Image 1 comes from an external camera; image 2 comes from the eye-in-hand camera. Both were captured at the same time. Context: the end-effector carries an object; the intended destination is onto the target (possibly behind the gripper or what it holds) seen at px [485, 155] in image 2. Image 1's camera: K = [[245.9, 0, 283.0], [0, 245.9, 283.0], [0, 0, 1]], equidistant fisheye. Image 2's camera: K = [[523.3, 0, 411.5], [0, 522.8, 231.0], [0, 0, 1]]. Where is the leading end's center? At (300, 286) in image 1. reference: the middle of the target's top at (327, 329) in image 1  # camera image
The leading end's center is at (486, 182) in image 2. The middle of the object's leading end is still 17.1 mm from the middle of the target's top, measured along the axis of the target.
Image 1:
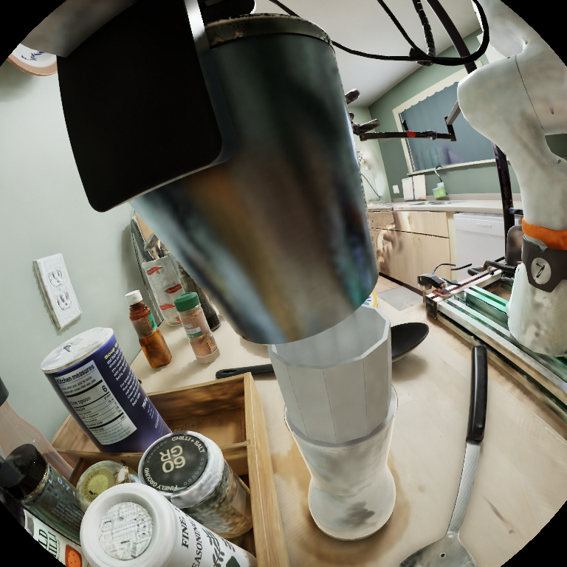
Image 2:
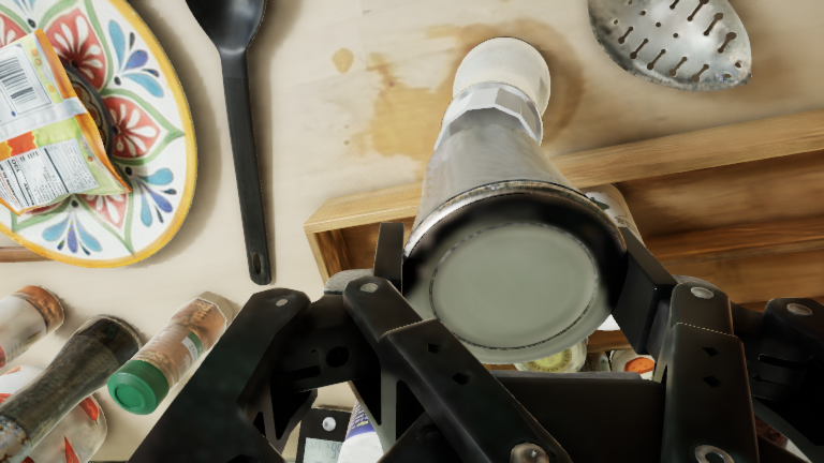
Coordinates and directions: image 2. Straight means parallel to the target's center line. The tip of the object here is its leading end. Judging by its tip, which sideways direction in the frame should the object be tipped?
Right
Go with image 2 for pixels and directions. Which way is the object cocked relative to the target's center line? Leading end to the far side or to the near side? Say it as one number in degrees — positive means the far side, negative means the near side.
-7
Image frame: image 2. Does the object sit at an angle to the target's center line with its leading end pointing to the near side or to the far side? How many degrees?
7 degrees to the near side
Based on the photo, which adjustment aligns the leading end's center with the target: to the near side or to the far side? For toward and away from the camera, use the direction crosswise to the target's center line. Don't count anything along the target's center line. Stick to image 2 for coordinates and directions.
Near side
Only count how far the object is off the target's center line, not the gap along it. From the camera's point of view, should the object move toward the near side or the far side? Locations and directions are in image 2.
Toward the near side.
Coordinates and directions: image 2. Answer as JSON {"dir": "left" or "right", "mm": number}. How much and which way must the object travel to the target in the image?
{"dir": "left", "mm": 3}
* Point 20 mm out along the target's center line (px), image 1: (316, 271)
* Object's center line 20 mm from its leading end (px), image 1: (273, 226)
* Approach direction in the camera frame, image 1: [0.23, 0.93, 0.29]
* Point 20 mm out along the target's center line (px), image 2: (481, 171)
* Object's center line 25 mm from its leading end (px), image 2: (494, 219)
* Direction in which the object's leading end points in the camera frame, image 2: [0.00, -0.57, 0.82]
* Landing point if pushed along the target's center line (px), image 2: (489, 168)
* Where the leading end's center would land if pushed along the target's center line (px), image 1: (311, 334)
